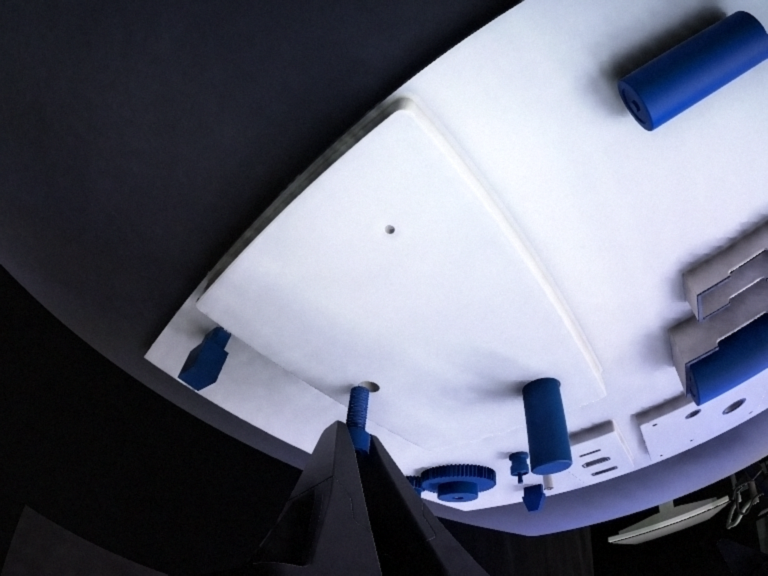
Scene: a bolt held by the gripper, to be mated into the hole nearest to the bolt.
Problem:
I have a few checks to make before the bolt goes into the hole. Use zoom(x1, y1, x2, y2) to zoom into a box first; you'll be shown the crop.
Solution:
zoom(310, 370, 410, 470)
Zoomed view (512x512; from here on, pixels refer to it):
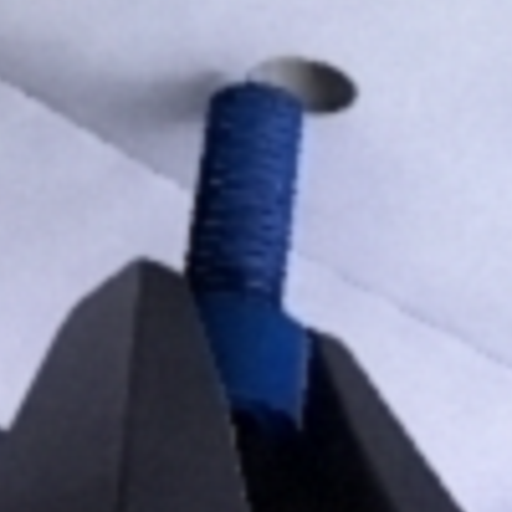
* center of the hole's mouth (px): [301, 88]
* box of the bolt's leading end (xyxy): [208, 81, 305, 131]
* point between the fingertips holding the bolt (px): [226, 319]
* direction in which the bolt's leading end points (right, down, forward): [0.07, -0.67, 0.74]
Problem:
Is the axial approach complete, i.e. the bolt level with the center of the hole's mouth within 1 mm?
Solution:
yes
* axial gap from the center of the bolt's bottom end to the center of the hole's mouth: 1 mm
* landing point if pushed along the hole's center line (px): [258, 99]
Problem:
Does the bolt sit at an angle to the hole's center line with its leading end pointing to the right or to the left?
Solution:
left
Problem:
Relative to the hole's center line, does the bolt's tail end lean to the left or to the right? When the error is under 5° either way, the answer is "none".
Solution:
none
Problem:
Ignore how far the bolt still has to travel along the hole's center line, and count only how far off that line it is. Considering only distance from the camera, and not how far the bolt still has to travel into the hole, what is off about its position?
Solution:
It is too far from the camera
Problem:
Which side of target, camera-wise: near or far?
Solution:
Far.
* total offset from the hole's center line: 5 mm
